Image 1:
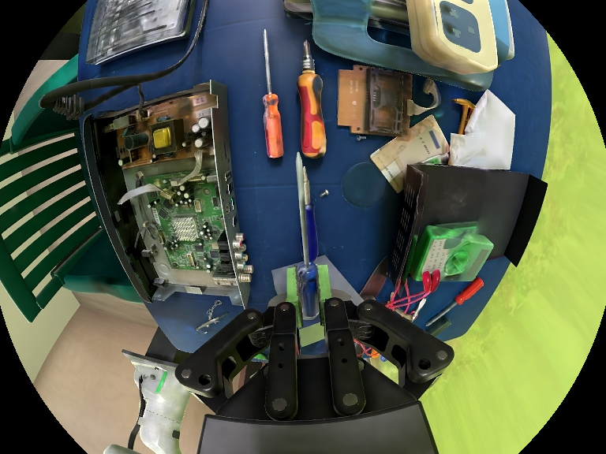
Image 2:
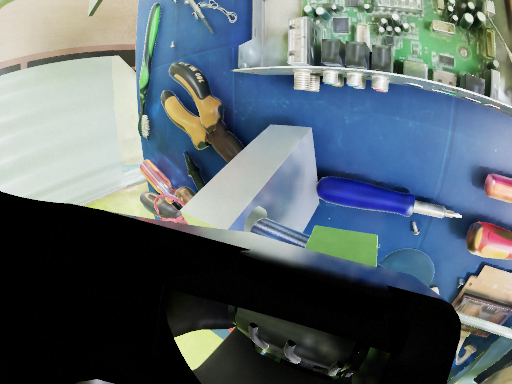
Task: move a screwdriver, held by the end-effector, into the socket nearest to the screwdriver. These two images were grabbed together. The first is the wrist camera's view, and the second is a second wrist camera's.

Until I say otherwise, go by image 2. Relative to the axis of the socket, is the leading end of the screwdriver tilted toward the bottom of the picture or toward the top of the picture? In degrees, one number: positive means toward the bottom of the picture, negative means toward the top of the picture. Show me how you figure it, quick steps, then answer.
Leading end at (257, 231)
50 mm back along its center line: (358, 277)
If it were straight, that would be at (364, 267)
The difference has a component of 10.9 px toward the bottom of the picture
At about 2.7 px/mm, that's 10.9 / 2.7 = 4.0 mm
Its rear end leans asin(4.0 / 50) = 5° that way, so its leading end points toward the top of the picture
So: -5
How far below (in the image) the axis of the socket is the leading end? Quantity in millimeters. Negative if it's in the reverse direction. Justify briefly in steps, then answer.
Leading end at (257, 231), socket at (255, 226)
Gap along the axis ≈ 1.4 mm
Pushed straight in, it lands at (255, 230)
Its miss has a component of 4.4 px toward the bottom of the picture
Scale that way ≈ 2.14 px/mm
Offset = 4.4 / 2.14 = 2.1 mm
So: 2.1
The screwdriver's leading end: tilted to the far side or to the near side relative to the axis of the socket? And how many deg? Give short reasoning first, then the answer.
If it were straight, the screwdriver would be seen about 60° from end-on
It's seen about 53° from end-on
Its rear end leans 60 - 53 = 7° to the near side, so its leading end points to the far side
So: far side, 7 degrees
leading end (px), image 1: (310, 311)
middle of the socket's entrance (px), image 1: (308, 311)
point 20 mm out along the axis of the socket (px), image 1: (307, 297)
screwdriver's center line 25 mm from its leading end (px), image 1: (309, 295)
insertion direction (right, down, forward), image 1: [0.06, 0.87, 0.48]
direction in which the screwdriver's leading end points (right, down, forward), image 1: [0.06, 0.80, 0.60]
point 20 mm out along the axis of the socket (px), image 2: (294, 239)
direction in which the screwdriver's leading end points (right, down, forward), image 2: [-0.72, -0.24, 0.66]
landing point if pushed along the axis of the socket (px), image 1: (310, 312)
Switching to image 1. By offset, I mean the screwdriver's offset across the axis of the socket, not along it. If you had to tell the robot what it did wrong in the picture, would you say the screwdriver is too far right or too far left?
I'd say it's too far right.
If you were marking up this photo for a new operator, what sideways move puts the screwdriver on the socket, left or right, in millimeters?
Left, 2.0 mm
